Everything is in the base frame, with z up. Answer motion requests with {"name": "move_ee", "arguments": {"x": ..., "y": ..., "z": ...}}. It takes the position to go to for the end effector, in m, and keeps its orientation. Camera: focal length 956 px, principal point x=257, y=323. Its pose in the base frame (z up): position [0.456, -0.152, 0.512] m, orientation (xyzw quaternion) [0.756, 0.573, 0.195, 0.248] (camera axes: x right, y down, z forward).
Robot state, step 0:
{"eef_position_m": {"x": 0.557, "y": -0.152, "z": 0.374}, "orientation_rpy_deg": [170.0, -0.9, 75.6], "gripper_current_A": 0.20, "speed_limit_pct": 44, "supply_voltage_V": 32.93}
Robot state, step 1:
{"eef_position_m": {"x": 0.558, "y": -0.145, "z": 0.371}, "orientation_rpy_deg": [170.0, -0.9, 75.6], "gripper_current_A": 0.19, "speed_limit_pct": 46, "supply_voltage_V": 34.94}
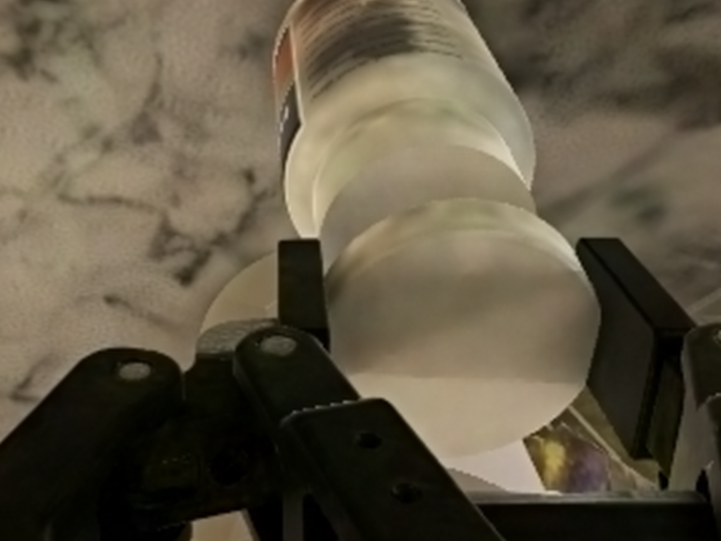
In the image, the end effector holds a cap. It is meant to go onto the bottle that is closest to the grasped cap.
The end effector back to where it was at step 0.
{"name": "move_ee", "arguments": {"x": 0.557, "y": -0.152, "z": 0.374}}

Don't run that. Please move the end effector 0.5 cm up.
{"name": "move_ee", "arguments": {"x": 0.558, "y": -0.145, "z": 0.376}}

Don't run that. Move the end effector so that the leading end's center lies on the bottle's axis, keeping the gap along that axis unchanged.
{"name": "move_ee", "arguments": {"x": 0.555, "y": -0.145, "z": 0.371}}
